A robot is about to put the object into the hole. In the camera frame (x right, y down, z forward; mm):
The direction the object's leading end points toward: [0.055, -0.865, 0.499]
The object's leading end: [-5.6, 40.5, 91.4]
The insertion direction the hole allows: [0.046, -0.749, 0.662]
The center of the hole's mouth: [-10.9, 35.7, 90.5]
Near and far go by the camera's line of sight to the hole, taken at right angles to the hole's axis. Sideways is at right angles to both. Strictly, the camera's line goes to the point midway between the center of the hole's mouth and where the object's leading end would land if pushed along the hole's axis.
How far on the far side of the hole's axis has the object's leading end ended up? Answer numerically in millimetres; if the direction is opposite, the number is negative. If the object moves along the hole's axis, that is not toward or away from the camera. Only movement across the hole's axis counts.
3.2
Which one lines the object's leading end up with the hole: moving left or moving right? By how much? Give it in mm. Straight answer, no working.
5.8 mm left
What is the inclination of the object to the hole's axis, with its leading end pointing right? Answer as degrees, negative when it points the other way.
-1
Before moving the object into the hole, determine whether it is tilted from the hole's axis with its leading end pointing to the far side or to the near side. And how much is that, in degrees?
11° to the near side
